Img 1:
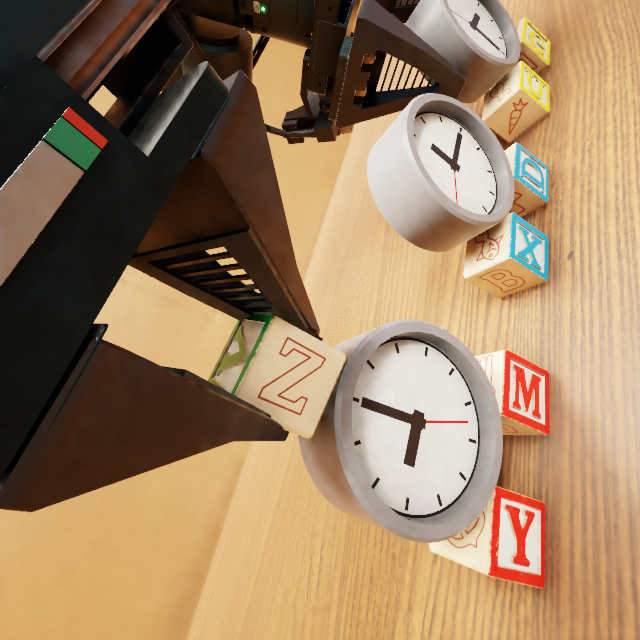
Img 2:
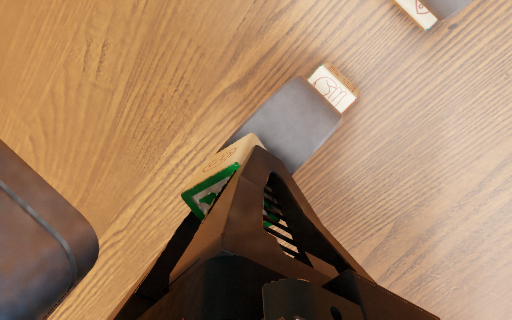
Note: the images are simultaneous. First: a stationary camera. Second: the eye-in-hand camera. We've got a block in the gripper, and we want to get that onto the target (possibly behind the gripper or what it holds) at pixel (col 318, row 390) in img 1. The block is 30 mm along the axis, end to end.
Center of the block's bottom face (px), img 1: (309, 387)
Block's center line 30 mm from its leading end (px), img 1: (235, 353)
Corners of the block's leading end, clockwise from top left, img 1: (307, 345), (349, 355), (312, 441), (275, 414)
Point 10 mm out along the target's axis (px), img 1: (293, 380)
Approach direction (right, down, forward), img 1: [0.86, 0.39, 0.32]
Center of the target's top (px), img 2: (249, 168)
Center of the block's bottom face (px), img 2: (246, 171)
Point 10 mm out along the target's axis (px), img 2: (240, 175)
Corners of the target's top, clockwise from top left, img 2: (235, 131), (285, 180), (262, 203), (214, 155)
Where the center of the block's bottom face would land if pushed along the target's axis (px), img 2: (249, 169)
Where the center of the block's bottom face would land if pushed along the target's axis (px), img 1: (318, 390)

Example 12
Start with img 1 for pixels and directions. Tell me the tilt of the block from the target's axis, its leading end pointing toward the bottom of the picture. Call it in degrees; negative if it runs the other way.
3

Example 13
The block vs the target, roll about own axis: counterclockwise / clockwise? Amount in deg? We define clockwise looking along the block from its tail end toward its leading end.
Clockwise, 15°

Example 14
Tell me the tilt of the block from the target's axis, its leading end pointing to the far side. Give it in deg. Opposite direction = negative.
10

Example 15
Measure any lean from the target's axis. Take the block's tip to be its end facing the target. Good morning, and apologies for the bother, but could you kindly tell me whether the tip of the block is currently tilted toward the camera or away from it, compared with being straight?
Away

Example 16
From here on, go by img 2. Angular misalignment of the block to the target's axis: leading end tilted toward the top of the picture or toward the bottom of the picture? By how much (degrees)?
Up, 6°

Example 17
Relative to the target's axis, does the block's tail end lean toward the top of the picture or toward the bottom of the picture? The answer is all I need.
Down

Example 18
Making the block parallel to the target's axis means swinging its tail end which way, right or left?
Left

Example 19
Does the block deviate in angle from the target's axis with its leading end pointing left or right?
Left

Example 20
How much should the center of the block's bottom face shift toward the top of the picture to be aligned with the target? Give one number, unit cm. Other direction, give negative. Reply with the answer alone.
0.06
